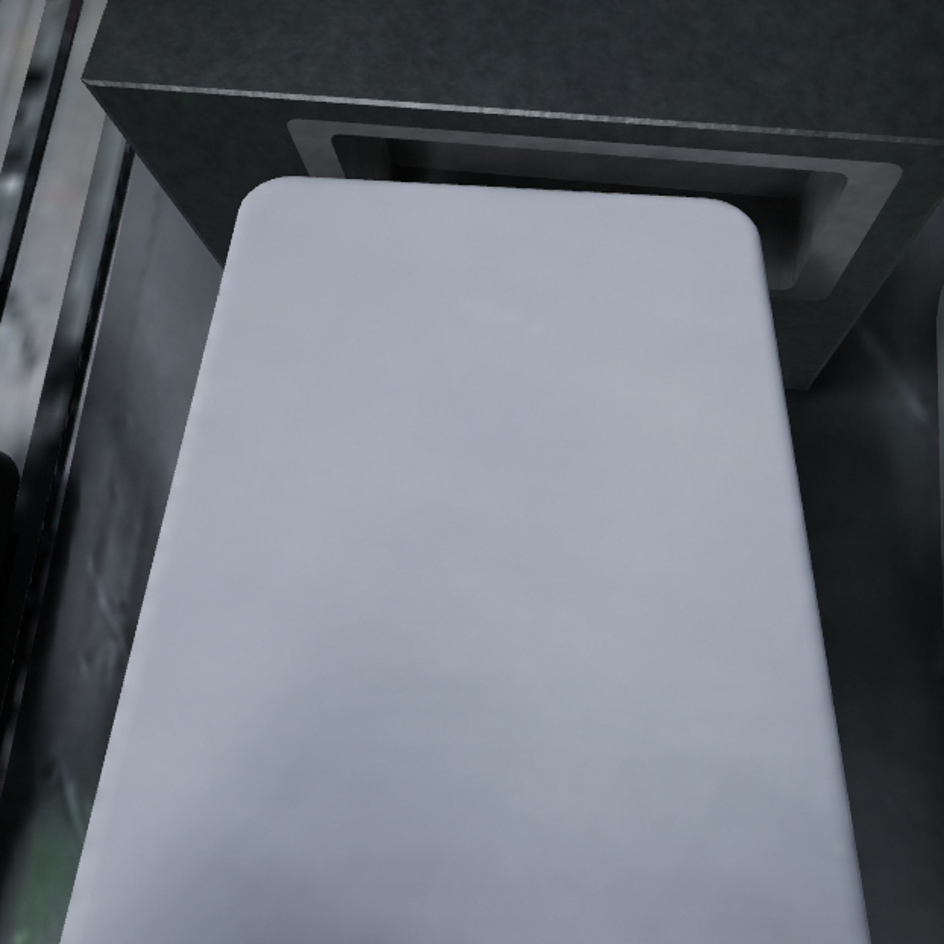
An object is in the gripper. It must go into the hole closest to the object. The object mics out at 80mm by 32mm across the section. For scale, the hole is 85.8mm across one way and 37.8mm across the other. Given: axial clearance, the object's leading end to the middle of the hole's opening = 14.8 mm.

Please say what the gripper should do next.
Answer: Tilt the object's back end 7° left and 14° to the far side, pivoting on its leading end. Twist it 6° counterclockwise, as seen from its back end. Shift the object 13 mm right and 8 mm to the far side. Then slide it straight in.

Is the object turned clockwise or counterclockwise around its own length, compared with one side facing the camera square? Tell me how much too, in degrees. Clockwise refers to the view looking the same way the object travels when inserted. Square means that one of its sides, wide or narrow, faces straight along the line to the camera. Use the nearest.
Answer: 1° clockwise
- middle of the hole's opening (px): [575, 217]
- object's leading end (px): [494, 254]
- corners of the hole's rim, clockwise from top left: [327, 133], [851, 173], [791, 291], [374, 249]
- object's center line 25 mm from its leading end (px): [489, 372]
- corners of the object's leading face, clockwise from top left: [267, 169], [735, 194], [684, 325], [296, 304]
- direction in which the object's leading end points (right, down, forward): [0.05, -0.87, 0.48]
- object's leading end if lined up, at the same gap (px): [564, 289]
